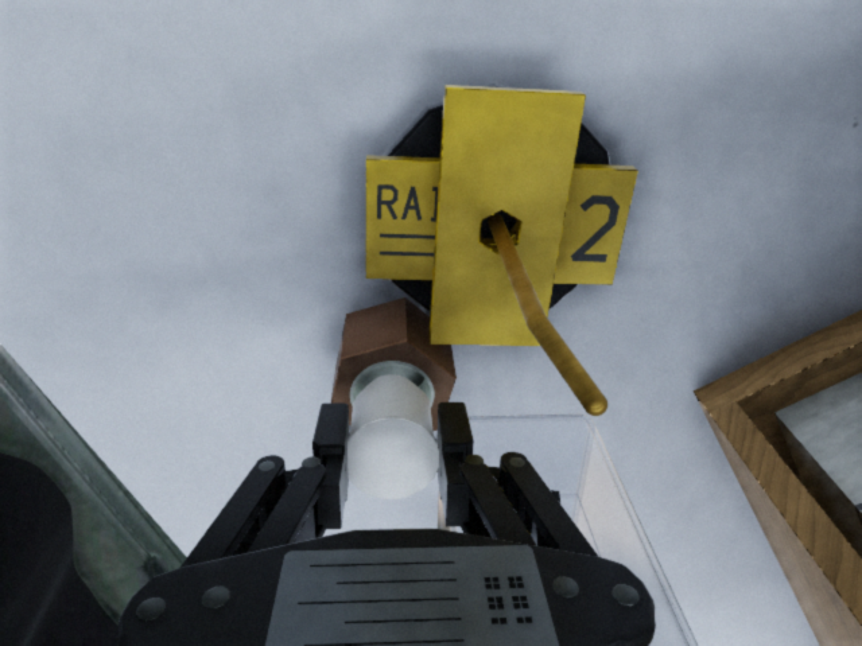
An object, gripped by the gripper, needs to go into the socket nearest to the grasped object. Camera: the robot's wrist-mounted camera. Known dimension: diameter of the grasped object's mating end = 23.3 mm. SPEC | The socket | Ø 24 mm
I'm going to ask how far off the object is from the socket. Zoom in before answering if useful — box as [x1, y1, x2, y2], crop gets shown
[310, 310, 500, 500]
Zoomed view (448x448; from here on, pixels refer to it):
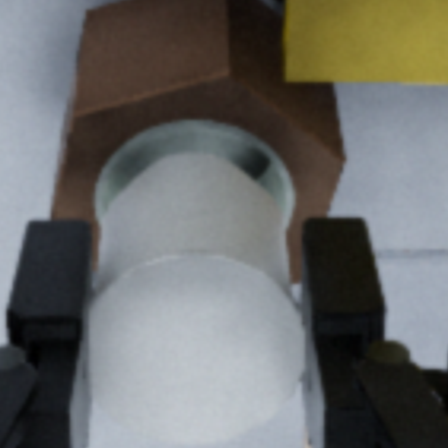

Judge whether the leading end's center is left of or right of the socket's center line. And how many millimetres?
0.2 mm left

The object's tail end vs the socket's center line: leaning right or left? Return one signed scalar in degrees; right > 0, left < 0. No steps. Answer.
0

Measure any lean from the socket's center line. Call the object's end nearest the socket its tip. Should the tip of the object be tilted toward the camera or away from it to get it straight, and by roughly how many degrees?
Toward the camera, 7°

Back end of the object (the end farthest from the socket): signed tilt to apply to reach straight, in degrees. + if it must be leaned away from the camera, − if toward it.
7°

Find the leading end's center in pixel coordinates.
[193, 233]

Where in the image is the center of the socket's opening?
[194, 202]

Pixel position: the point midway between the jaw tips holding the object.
[196, 283]

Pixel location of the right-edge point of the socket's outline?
[285, 201]

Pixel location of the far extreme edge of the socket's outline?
[194, 273]

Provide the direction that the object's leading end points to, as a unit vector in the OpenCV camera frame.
[-0.06, -0.39, 0.92]

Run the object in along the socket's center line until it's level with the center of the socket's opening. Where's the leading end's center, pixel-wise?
[193, 205]
